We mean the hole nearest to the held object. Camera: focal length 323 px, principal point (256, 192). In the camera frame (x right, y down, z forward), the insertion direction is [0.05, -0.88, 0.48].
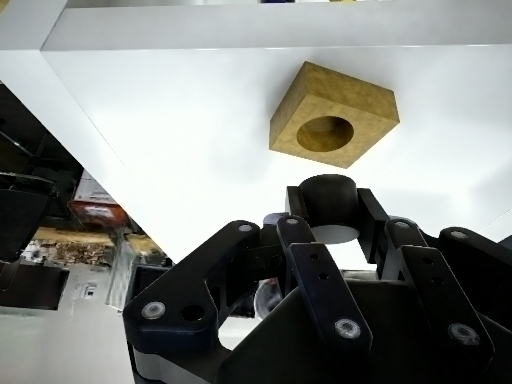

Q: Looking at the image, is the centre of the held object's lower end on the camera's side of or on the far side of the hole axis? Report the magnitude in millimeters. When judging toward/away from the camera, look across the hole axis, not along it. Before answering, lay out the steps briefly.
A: Leading end at (326, 188), hole at (324, 135)
Gap along the axis ≈ 30.9 mm
Pushed straight in, it lands at (323, 140)
Its miss has a component of 5.2 px away from the camera
Scale that way ≈ 1.1 px/mm
Offset = 5.2 / 1.1 = 4.7 mm
Answer: 4.7 mm to the far side

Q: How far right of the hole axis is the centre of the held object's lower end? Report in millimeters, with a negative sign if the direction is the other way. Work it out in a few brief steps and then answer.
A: Leading end at (326, 188), hole at (324, 135)
Gap along the axis ≈ 30.9 mm
Pushed straight in, it lands at (323, 140)
Its miss has a component of 1.4 px left
Scale that way ≈ 1.82 px/mm
Offset = 1.4 / 1.82 = 0.8 mm
Answer: -0.8

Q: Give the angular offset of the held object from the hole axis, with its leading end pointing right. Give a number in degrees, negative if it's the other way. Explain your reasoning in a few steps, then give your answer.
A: Leading end at (326, 188)
20 mm back along its center line: (328, 223)
If it were straight, that would be at (328, 223)
The difference has a component of 0.0 px right
At about 2.07 px/mm, that's 0.0 / 2.07 = 0.0 mm
Its back end leans asin(0.0 / 20) = 0° that way
Answer: 0
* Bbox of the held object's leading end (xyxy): [297, 173, 356, 200]
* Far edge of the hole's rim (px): (325, 152)
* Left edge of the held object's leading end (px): (297, 189)
